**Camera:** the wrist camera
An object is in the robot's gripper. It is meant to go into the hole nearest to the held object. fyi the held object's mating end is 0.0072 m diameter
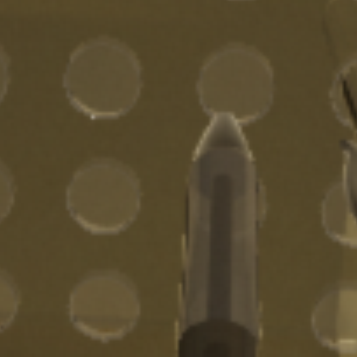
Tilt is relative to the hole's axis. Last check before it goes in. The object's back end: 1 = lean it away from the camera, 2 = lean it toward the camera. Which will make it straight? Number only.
2

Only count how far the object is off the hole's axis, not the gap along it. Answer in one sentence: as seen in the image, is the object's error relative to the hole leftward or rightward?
Its error is leftward.

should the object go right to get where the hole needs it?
yes

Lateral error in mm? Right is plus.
-1 mm

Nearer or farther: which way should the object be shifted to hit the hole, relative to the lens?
Nearer

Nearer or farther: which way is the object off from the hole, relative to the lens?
Farther
